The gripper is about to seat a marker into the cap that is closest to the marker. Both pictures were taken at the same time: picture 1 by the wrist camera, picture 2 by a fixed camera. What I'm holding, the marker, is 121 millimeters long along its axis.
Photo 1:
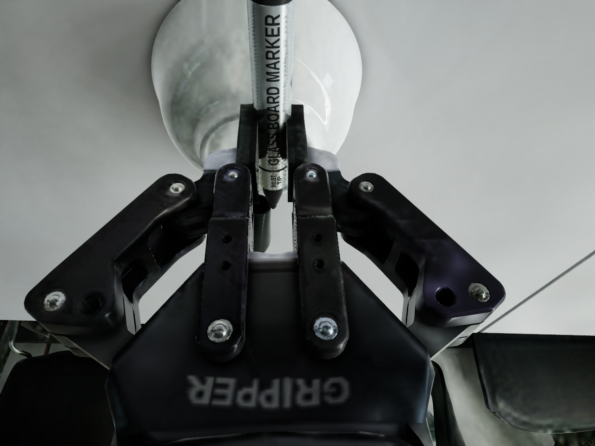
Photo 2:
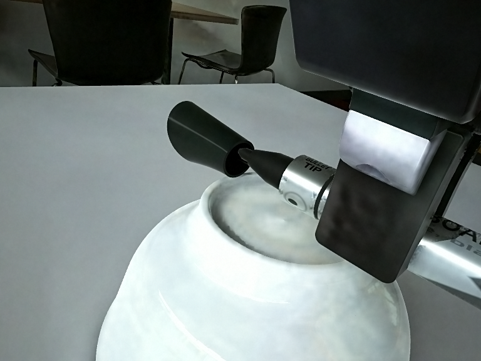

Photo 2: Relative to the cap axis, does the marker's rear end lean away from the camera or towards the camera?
away
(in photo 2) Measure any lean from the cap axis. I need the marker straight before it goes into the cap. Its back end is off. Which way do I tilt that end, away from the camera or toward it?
Toward the camera.
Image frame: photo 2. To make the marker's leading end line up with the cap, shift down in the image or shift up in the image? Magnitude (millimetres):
down, 3 mm
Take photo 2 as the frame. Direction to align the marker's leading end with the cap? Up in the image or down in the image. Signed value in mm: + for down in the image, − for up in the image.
3
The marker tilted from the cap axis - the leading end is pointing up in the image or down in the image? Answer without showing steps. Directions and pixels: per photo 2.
down
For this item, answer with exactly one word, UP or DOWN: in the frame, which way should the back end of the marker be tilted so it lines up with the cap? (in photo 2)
DOWN
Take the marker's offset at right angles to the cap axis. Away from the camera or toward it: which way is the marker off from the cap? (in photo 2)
toward
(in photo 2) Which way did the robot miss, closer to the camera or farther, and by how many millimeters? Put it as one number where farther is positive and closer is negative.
-11 mm
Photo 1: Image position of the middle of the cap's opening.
[257, 204]
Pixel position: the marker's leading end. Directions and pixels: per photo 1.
[273, 208]
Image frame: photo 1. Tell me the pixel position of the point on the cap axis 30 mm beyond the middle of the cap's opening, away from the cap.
[261, 165]
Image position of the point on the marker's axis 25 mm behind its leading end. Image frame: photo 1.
[272, 176]
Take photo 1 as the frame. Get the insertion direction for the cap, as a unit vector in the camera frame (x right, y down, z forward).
[-0.15, 0.61, 0.78]
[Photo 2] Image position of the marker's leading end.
[238, 150]
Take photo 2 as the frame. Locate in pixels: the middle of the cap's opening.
[239, 159]
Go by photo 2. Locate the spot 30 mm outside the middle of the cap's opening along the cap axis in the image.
[297, 197]
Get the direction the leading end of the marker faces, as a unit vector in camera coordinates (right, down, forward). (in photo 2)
[-0.72, -0.40, 0.57]
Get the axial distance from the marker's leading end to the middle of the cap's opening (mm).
7 mm
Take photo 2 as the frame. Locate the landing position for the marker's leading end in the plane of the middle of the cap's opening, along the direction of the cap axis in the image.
[226, 142]
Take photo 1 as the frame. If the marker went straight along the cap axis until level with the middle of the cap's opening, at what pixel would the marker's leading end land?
[272, 216]
